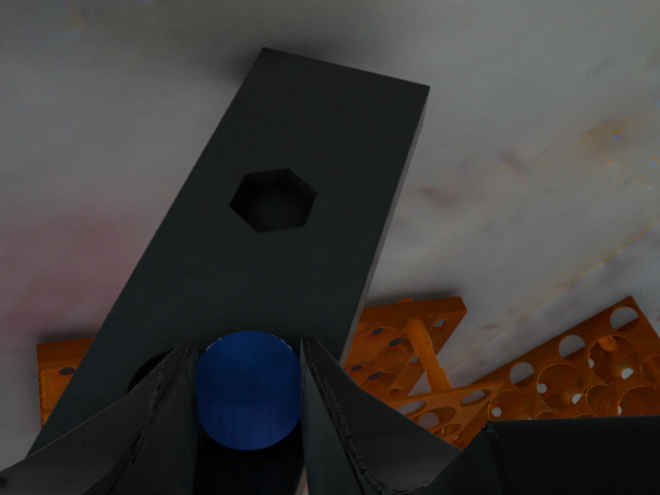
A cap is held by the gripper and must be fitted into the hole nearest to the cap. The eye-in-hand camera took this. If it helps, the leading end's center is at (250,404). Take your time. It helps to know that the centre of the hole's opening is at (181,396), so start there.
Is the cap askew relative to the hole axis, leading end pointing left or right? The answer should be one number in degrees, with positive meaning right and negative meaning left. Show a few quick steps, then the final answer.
Leading end at (250,404)
10 mm back along its center line: (248,374)
If it were straight, that would be at (248,383)
The difference has a component of 1.5 px right
At about 5.12 px/mm, that's 1.5 / 5.12 = 0.3 mm
Its tail end leans asin(0.3 / 10) = 2° that way, so its leading end points left
=> -2
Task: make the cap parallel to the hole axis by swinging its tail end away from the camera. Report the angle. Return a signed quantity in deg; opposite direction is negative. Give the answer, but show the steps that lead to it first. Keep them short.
If it were straight, the cap would be seen about 25° from end-on
It's seen about 36° from end-on
Its tail end leans 36 - 25 = 11° away from the camera, so its leading end points toward the camera
=> -11
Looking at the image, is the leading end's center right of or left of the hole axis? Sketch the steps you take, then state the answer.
Leading end at (250,404), hole at (181,396)
Gap along the axis ≈ 4.4 mm
Pushed straight in, it lands at (251,413)
Its miss has a component of 65.4 px right
Scale that way ≈ 4.77 px/mm
Offset = 65.4 / 4.77 = 13.7 mm
=> Right
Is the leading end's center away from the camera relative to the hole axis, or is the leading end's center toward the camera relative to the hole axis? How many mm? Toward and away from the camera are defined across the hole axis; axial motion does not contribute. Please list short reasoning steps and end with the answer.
Leading end at (250,404), hole at (181,396)
Gap along the axis ≈ 4.4 mm
Pushed straight in, it lands at (251,413)
Its miss has a component of 32.0 px toward the camera
Scale that way ≈ 4.31 px/mm
Offset = 32.0 / 4.31 = 7.4 mm
=> Toward, 7.4 mm
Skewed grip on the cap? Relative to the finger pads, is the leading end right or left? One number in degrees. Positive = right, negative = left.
1
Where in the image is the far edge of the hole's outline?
(174,348)
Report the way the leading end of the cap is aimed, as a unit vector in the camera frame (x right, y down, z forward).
[-0.03, 0.74, 0.67]
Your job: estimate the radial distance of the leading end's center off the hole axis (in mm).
15.6 mm
